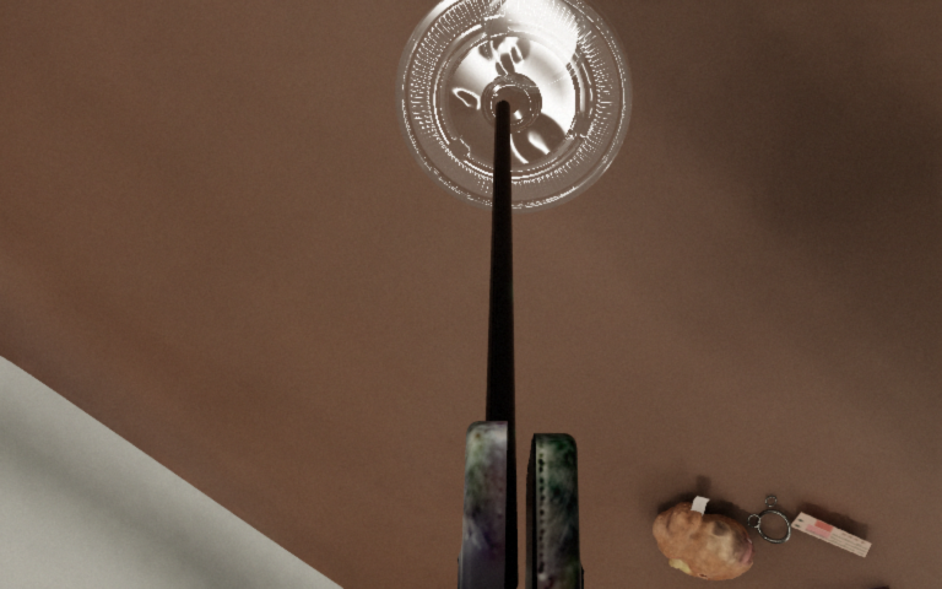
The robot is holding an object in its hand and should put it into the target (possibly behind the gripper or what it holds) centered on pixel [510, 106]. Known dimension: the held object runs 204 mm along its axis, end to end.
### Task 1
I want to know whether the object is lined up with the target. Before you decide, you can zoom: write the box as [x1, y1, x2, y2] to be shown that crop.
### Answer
[280, 0, 720, 440]
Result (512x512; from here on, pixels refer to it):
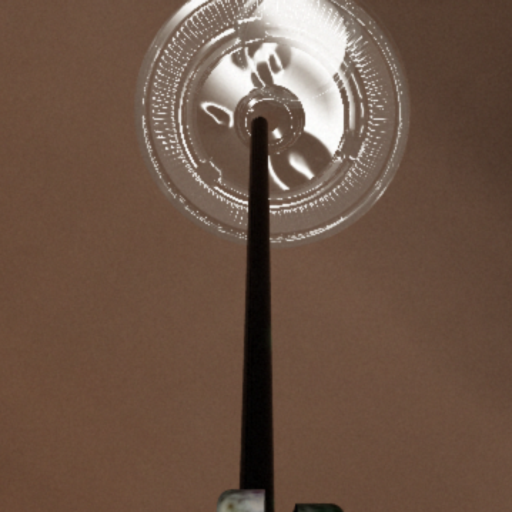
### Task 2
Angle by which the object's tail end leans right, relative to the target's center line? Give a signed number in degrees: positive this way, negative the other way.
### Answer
7
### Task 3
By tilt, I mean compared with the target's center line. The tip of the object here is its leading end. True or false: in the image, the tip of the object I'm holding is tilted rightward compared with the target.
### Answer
False
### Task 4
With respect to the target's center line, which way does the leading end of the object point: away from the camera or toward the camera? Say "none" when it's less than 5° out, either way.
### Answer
none
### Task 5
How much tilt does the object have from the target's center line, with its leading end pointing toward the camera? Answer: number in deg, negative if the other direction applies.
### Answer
2
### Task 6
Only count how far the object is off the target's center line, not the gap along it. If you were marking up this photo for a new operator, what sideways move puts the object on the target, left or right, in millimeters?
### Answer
Right, 3 mm
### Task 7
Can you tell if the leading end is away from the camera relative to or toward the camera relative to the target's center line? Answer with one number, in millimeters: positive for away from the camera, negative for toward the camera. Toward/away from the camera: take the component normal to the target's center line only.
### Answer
-7
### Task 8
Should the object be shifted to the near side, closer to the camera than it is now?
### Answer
No
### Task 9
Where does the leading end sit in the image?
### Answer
(259, 124)
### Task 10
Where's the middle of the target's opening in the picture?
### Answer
(268, 123)
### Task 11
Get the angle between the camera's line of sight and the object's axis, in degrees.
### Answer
20°
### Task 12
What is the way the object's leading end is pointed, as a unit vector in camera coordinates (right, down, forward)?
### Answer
[0.04, -0.57, 0.82]
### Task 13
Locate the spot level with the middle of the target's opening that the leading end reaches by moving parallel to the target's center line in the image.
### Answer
(267, 103)
